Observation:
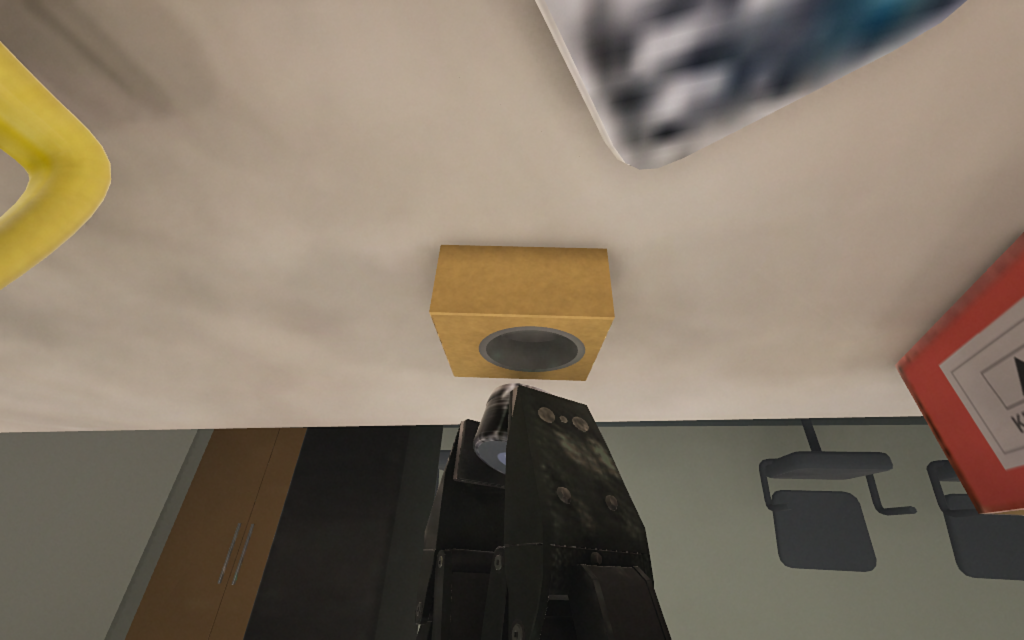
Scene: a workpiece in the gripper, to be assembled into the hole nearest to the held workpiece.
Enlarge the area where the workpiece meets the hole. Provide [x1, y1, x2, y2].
[440, 310, 610, 480]
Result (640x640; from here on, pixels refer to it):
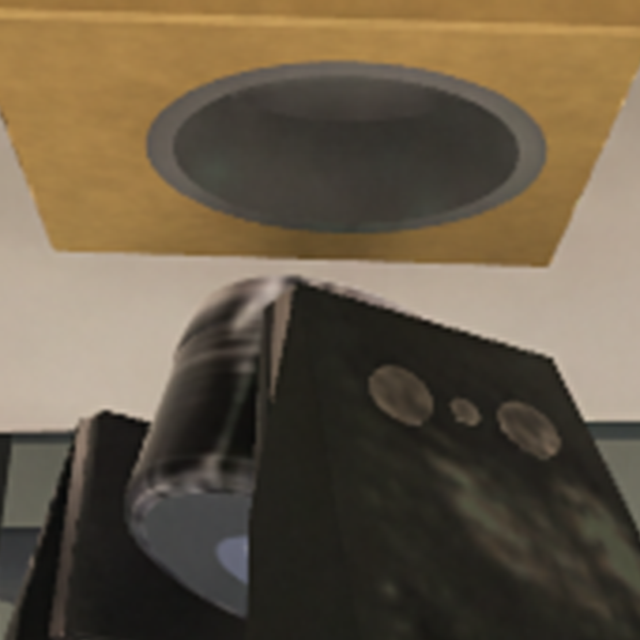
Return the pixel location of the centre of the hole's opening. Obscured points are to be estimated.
[345, 157]
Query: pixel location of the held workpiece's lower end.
[343, 376]
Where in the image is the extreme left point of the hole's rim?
[173, 154]
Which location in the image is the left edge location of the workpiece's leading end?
[188, 335]
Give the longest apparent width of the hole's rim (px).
344
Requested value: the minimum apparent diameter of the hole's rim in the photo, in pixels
148
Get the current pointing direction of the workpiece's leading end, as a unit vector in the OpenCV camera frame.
[0.31, -0.68, 0.66]
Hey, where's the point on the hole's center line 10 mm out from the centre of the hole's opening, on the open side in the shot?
[344, 256]
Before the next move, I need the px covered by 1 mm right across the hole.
10.4
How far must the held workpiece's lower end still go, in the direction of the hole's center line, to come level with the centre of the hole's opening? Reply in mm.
18 mm
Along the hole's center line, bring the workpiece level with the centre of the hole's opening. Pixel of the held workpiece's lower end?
[345, 206]
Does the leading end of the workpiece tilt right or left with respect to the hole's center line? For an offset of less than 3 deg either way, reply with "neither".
Right
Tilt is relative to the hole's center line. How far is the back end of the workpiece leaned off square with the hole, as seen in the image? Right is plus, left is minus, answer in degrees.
-15°
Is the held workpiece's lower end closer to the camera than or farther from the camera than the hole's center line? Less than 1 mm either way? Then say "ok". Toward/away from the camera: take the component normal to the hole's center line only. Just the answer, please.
Farther
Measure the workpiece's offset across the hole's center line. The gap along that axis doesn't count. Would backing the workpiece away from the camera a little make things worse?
Yes
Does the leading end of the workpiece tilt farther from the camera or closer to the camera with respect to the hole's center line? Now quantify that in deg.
15 deg farther
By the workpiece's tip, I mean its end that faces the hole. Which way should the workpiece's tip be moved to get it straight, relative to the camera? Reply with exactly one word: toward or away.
toward
